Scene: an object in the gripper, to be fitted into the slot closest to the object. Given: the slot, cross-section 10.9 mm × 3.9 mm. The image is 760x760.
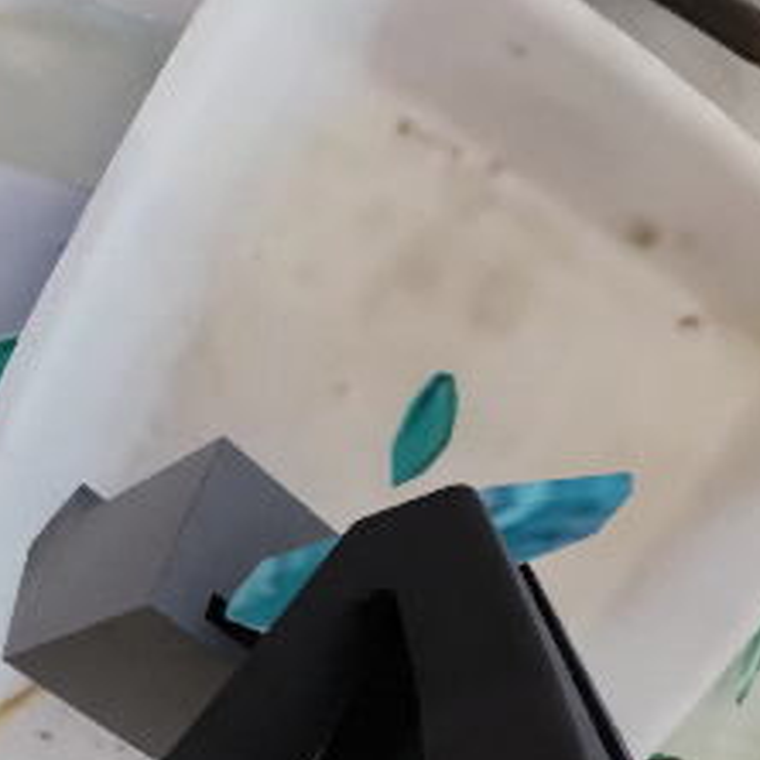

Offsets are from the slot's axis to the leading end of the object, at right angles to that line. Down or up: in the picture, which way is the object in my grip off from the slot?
up
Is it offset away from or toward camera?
Toward
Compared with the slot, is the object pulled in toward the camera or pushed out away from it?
Pulled in
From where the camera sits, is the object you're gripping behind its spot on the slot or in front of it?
In front
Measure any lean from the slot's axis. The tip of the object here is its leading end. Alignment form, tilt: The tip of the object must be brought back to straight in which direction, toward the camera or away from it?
The tip must be brought back 10.8° away from the camera.
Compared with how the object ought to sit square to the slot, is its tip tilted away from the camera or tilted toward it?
Toward it
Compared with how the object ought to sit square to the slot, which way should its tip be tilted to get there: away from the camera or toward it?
Away from the camera
